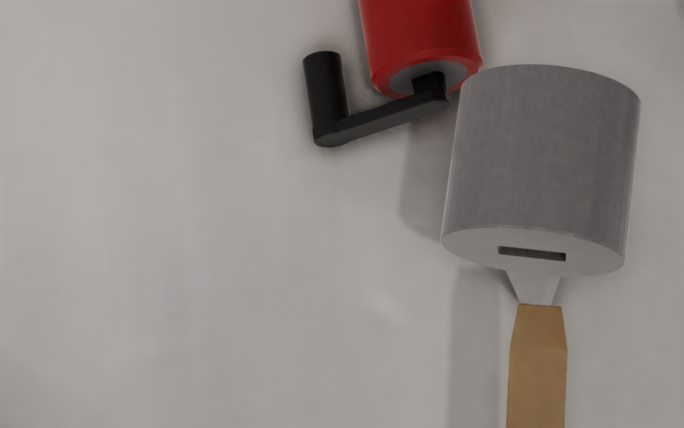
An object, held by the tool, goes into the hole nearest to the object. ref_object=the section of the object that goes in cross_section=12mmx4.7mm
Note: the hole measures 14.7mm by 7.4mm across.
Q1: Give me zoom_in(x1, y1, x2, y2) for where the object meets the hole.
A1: zoom_in(370, 118, 680, 428)
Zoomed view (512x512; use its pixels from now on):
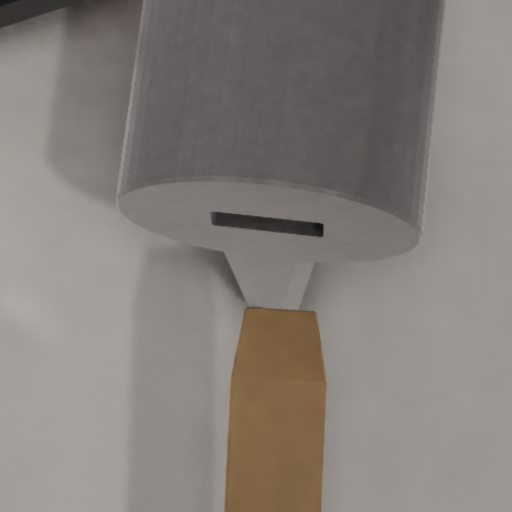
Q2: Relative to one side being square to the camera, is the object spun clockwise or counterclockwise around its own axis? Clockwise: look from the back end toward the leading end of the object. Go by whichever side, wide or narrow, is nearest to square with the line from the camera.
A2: clockwise
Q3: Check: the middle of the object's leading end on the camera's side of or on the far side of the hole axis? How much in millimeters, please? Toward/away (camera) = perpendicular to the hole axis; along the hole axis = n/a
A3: camera's side, 5 mm
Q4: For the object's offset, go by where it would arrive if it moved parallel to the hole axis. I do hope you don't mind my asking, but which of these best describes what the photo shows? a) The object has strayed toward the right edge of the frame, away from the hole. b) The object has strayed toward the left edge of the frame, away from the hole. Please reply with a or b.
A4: a
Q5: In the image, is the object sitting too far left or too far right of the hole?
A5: Right
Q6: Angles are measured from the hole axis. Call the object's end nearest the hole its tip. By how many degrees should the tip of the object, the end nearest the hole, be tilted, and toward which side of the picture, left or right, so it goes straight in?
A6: 4° to the right
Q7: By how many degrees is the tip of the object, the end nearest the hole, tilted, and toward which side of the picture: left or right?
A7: 4° to the left
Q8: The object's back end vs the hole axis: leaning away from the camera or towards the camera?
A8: away
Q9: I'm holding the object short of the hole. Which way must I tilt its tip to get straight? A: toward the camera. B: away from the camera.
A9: B
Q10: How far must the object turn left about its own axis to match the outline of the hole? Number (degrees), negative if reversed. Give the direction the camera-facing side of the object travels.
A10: 6
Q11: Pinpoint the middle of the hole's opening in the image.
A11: (266, 224)
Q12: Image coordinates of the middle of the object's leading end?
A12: (280, 309)
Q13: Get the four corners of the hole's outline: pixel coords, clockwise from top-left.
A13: (209, 211), (323, 223), (323, 237), (212, 225)
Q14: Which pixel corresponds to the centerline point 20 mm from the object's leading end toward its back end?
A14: (273, 467)
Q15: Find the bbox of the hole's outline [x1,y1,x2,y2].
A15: [209, 211, 323, 237]
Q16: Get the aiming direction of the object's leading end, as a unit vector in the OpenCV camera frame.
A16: [0.07, -0.99, 0.13]
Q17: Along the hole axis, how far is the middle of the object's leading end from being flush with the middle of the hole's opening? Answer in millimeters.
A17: 12 mm
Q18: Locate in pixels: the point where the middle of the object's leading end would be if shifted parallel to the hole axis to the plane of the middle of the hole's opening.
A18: (291, 218)
